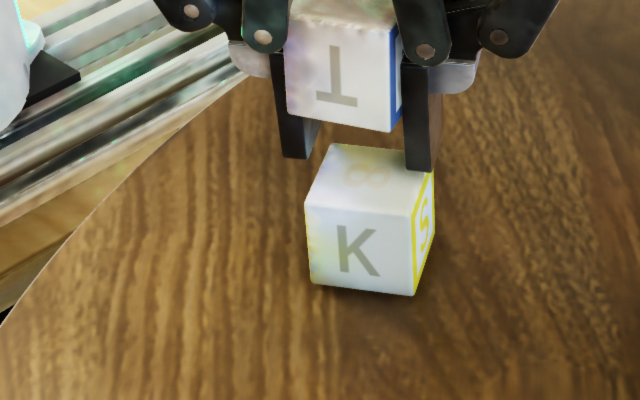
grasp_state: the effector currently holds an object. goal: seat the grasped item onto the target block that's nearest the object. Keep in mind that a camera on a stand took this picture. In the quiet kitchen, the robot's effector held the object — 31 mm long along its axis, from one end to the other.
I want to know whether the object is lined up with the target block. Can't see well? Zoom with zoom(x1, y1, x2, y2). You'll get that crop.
zoom(210, 0, 500, 290)
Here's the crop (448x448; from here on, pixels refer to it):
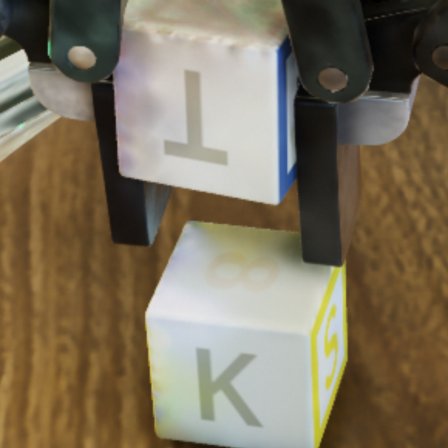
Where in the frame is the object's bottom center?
[229, 148]
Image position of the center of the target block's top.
[246, 273]
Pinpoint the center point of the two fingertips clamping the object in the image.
[236, 223]
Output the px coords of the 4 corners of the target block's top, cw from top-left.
[185, 217], [346, 234], [311, 332], [142, 313]
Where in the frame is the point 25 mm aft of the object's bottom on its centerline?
[224, 22]
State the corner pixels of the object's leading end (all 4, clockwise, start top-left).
[183, 91], [337, 119], [278, 209], [117, 177]
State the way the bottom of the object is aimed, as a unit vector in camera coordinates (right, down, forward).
[0.04, 0.80, 0.60]
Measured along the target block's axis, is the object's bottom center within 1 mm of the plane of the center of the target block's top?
no
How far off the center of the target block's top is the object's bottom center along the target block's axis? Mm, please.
19 mm
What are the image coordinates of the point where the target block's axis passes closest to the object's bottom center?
[242, 183]
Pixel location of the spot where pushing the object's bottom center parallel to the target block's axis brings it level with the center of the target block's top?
[233, 236]
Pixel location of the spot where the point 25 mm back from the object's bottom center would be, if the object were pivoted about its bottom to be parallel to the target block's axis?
[222, 22]
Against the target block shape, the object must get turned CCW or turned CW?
CCW
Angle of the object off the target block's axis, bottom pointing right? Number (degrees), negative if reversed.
-1
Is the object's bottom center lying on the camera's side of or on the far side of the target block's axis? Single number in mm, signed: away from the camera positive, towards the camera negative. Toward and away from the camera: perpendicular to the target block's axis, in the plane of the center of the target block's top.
11
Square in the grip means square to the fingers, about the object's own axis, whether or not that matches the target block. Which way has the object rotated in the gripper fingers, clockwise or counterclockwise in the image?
Clockwise
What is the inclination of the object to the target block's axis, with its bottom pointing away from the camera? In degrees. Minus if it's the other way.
0
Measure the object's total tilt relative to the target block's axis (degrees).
1 degree
